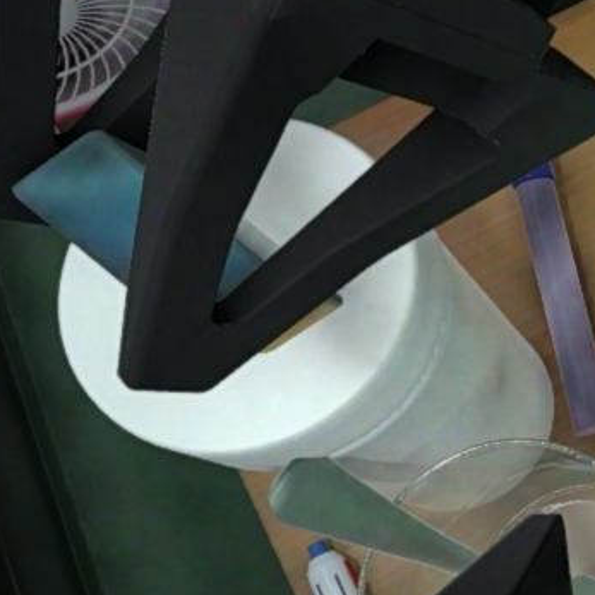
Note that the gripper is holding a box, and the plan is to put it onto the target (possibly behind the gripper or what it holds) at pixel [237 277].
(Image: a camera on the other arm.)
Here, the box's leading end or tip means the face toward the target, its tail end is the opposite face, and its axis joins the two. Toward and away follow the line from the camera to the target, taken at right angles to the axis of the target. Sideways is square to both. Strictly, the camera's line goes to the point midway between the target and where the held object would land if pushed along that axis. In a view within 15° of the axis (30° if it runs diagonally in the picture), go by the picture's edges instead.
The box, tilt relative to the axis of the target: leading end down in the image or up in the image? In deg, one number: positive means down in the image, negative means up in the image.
-5
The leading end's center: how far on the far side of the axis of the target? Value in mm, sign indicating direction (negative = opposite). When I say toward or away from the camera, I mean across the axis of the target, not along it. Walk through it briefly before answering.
Leading end at [228, 266], target at [237, 277]
Gap along the axis ≈ 33.3 mm
Pushed straight on, it lands at [297, 309]
Its miss has a component of 68.0 px toward the camera
Scale that way ≈ 4.74 px/mm
Offset = 68.0 / 4.74 = 14.3 mm
Answer: -14.3
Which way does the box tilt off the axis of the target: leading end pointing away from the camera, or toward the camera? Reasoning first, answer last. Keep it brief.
Leading end at [228, 266]
20 mm back along its center line: [156, 236]
If it were straight, that would be at [176, 234]
The difference has a component of 15.7 px away from the camera
At about 5.82 px/mm, that's 15.7 / 5.82 = 2.7 mm
Its tail end leans asin(2.7 / 20) = 8° that way, so its leading end points toward the camera
Answer: Toward
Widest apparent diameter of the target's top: 371 px
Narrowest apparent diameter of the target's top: 322 px
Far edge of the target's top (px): [97, 191]
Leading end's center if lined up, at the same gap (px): [160, 230]
